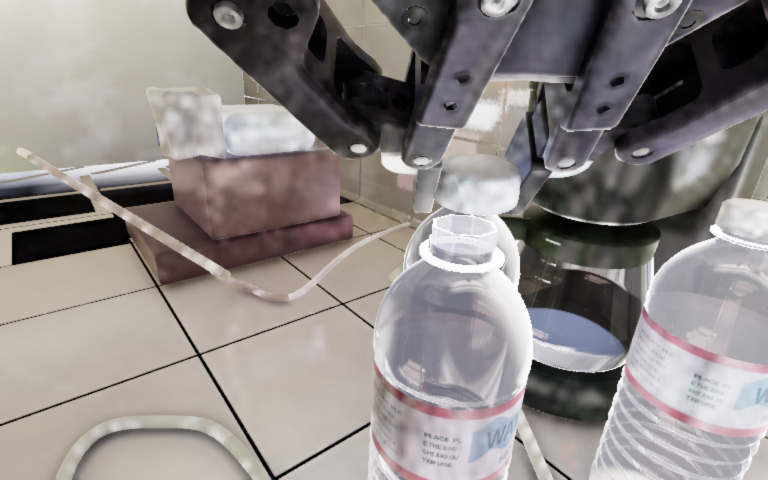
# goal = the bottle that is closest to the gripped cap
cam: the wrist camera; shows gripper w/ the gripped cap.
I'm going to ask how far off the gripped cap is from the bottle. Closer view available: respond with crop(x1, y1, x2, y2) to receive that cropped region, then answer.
crop(400, 150, 540, 290)
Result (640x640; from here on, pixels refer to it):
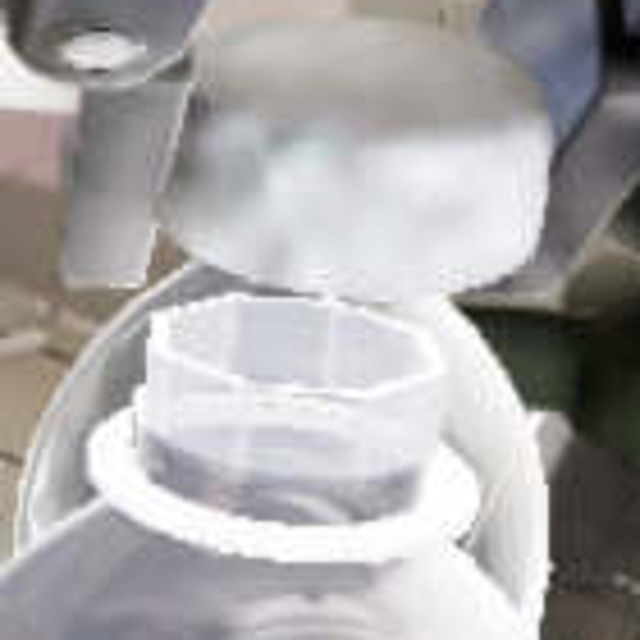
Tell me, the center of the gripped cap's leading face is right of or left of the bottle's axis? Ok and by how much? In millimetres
Right, 2.1 mm
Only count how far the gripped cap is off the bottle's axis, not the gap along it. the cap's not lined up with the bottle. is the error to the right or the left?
to the right
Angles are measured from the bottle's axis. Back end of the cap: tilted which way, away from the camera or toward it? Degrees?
Toward the camera, 9°
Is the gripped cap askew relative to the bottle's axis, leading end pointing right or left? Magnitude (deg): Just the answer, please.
Left, 1°
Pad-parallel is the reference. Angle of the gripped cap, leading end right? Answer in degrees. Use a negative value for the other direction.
0
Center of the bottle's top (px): (295, 340)
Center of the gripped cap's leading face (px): (338, 213)
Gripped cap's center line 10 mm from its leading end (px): (355, 92)
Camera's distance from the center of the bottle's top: 15.7 cm
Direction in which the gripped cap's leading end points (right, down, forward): [-0.02, 0.86, 0.51]
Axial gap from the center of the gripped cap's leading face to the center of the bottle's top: 10.8 mm
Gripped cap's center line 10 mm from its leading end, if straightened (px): (354, 86)
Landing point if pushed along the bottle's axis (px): (321, 343)
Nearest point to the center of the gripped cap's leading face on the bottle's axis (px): (310, 211)
